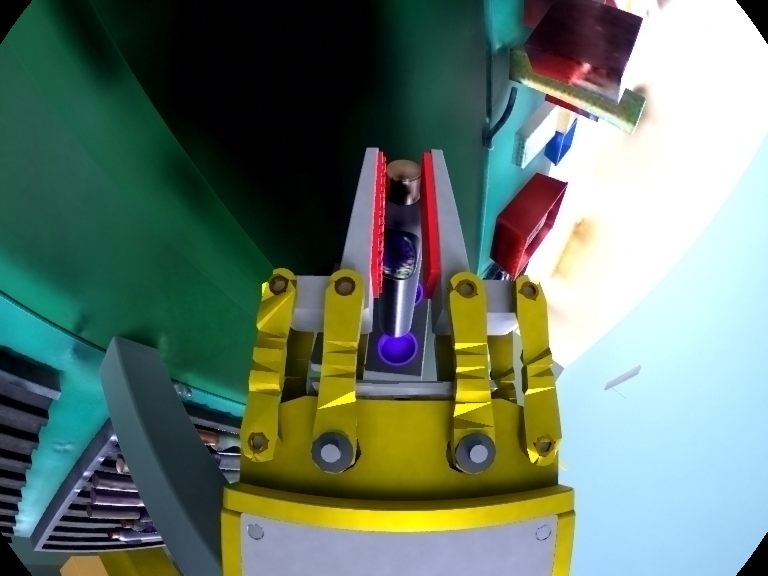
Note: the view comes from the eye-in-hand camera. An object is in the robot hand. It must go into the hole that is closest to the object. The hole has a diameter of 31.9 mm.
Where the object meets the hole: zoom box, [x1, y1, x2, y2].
[290, 240, 450, 400]
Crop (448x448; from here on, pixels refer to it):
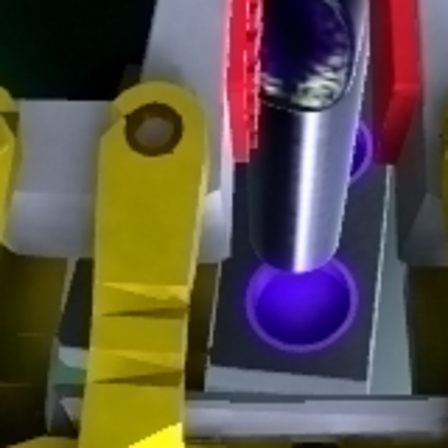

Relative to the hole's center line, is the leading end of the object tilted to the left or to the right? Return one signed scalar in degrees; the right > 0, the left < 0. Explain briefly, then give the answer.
Leading end at (294, 234)
50 mm back along its center line: (300, 143)
If it were straight, that would be at (278, 141)
The difference has a component of 21.2 px to the right
At about 4.1 px/mm, that's 21.2 / 4.1 = 5.2 mm
Its back end leans asin(5.2 / 50) = 6° that way, so its leading end points to the left
=> -6

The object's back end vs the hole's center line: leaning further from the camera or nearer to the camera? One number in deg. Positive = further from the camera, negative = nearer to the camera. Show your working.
If it were straight, the object would be seen about 28° from end-on
It's seen about 26° from end-on
Its back end leans 28 - 26 = 2° nearer to the camera, so its leading end points further from the camera
=> -2

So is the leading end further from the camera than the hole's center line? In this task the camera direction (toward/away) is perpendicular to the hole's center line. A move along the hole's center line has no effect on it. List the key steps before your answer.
Leading end at (294, 234), hole at (301, 299)
Gap along the axis ≈ 31.5 mm
Pushed straight in, it lands at (302, 278)
Its miss has a component of 19.9 px further from the camera
Scale that way ≈ 2.82 px/mm
Offset = 19.9 / 2.82 = 7.1 mm
=> Yes

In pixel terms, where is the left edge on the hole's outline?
(252, 307)

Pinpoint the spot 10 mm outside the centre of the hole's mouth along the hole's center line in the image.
(298, 286)

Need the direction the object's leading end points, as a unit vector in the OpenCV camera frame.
[0.00, 0.54, 0.84]

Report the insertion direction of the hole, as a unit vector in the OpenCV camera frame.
[0.11, 0.55, 0.83]

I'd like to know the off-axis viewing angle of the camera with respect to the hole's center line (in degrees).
23

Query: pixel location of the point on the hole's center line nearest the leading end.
(293, 256)

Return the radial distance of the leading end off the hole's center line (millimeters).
7.2
